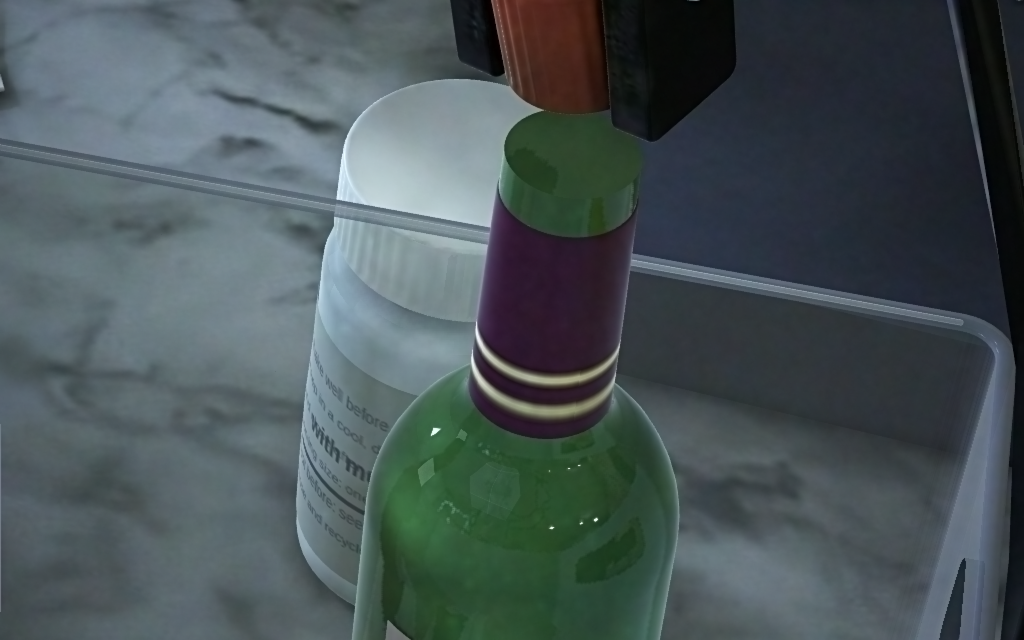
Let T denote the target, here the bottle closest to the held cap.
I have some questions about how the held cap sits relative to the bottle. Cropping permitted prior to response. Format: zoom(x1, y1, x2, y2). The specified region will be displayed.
zoom(390, 0, 710, 320)
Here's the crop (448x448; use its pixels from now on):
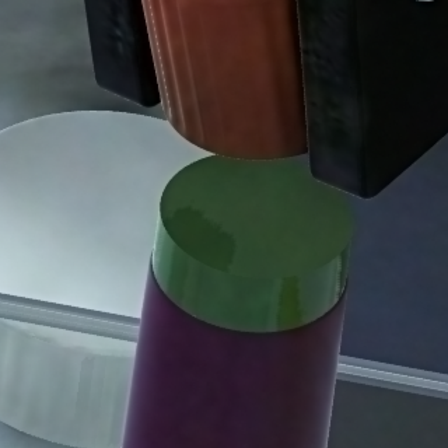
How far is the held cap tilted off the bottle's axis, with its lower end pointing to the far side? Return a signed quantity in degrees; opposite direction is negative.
3
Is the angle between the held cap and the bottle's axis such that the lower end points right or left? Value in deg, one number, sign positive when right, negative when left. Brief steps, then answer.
Lower end at (276, 83)
10 mm back along its center line: (263, 9)
If it were straight, that would be at (287, 7)
The difference has a component of 22.9 px left
At about 9.88 px/mm, that's 22.9 / 9.88 = 2.3 mm
Its rear end leans asin(2.3 / 10) = 13° that way, so its lower end points right
=> 13
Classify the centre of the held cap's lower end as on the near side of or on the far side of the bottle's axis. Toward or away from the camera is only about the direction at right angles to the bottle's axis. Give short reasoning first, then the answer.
Lower end at (276, 83), bottle at (256, 213)
Gap along the axis ≈ 19.5 mm
Pushed straight on, it lands at (255, 226)
Its miss has a component of 12.8 px to the near side
Scale that way ≈ 6.17 px/mm
Offset = 12.8 / 6.17 = 2.1 mm
=> Near side
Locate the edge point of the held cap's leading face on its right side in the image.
(392, 79)
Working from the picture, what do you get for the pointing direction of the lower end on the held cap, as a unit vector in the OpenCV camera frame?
[0.14, 0.70, 0.70]
